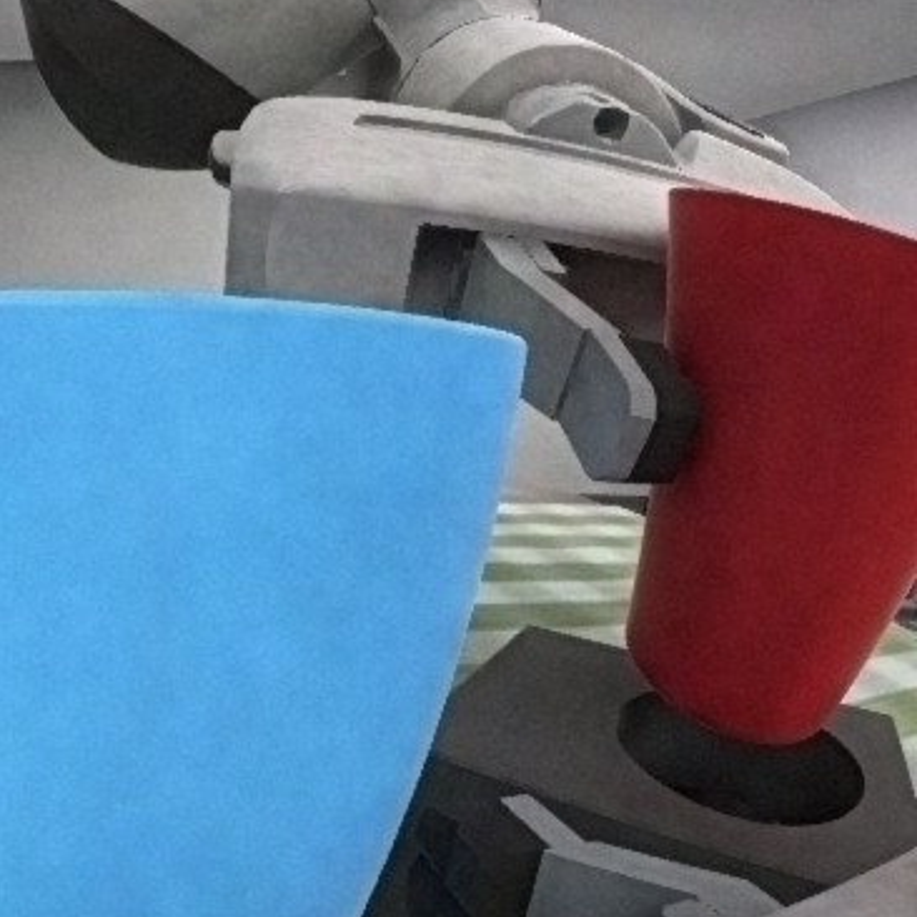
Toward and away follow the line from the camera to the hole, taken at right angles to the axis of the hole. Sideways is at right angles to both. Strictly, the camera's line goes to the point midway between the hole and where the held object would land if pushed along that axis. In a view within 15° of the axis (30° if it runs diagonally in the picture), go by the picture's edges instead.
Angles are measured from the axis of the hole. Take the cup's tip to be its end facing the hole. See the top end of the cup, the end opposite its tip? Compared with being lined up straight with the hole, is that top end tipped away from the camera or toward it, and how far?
Toward the camera, 8.6 degrees.
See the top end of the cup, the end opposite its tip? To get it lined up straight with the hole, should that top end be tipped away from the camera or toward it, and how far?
Away from the camera, 8.6 degrees.
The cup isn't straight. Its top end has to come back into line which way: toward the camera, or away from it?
away
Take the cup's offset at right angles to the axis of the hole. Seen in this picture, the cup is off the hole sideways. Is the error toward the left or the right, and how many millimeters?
Toward the left, 7.9 mm
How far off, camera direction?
7.2 mm too far from the camera.
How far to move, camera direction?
7.2 mm toward the camera.
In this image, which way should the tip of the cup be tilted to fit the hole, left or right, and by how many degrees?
Right, 9.5 degrees
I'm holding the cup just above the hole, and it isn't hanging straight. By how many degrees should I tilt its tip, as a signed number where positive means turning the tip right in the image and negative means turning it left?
9.5°
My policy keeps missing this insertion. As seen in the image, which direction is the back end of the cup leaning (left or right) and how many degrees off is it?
Right, 9.5 degrees
